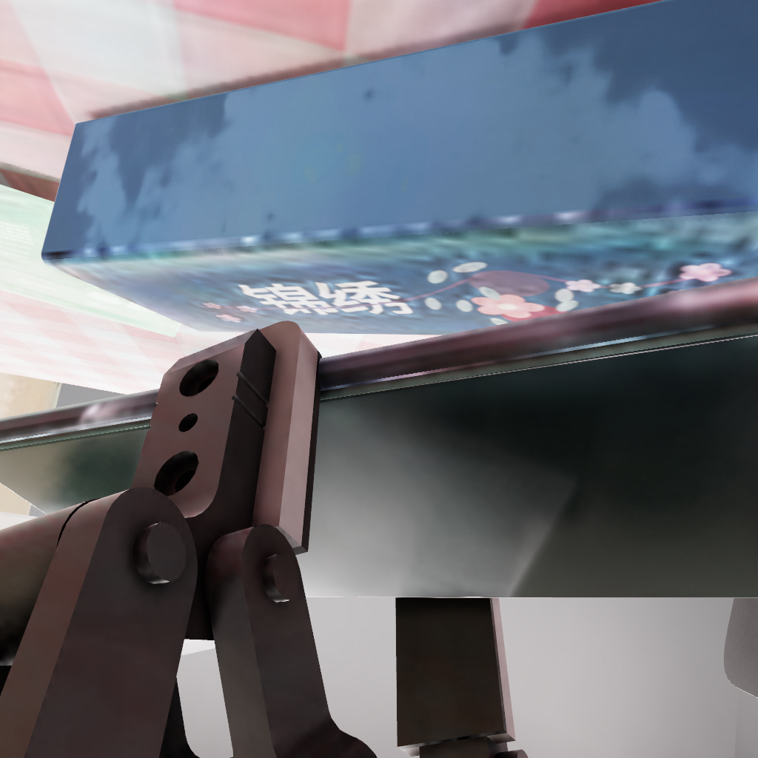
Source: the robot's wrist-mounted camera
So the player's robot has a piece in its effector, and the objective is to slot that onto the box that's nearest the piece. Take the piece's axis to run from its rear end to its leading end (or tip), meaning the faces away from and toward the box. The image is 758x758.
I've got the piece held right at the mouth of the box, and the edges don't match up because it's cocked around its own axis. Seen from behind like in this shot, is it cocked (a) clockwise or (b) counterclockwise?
b

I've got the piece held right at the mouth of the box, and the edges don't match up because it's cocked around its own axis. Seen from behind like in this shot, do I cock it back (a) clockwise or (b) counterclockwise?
a

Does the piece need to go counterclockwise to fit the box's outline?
No

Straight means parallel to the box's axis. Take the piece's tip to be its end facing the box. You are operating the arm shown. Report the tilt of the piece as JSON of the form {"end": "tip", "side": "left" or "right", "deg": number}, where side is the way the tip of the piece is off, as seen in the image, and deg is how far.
{"end": "tip", "side": "right", "deg": 4}

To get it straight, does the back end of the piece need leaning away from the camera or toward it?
Away from the camera

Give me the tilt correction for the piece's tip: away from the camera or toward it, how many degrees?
Toward the camera, 26°
